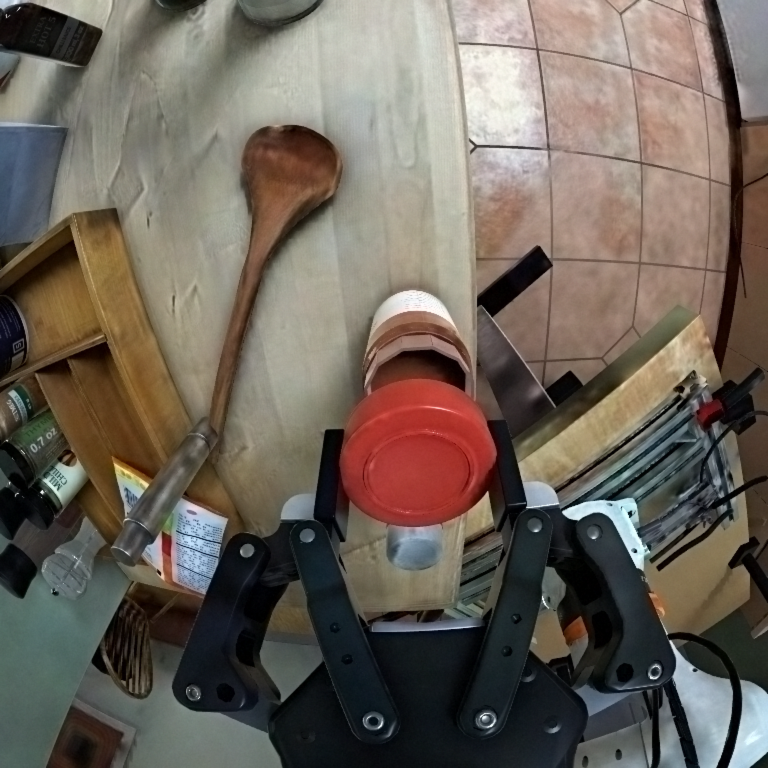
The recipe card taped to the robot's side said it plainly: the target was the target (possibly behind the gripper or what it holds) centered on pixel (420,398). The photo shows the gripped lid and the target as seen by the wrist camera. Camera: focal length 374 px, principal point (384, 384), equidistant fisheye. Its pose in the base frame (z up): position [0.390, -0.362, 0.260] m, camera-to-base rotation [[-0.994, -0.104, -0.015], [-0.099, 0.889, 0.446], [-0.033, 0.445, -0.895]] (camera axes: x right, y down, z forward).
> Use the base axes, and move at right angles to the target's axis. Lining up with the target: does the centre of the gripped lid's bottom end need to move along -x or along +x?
-x
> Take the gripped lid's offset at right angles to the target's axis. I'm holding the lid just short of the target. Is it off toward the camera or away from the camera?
It's off away from the camera.
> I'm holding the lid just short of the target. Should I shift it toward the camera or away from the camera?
I should shift it toward the camera.
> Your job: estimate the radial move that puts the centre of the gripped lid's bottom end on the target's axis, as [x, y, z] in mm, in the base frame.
[-2.3, -5.0, 0.0]
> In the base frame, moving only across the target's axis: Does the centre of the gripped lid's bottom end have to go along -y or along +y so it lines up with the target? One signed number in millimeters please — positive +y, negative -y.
-5
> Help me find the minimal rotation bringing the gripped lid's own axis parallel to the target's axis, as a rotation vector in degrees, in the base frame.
[0, 1, 0]
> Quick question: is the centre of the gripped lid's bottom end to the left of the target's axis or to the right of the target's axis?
Left
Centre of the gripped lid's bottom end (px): (416, 444)
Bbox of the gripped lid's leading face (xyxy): [343, 378, 487, 496]
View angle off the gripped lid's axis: 36°
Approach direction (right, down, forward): [0.03, -0.45, 0.89]
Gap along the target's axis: 28 mm
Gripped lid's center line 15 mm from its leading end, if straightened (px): (417, 469)
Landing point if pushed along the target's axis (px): (413, 407)
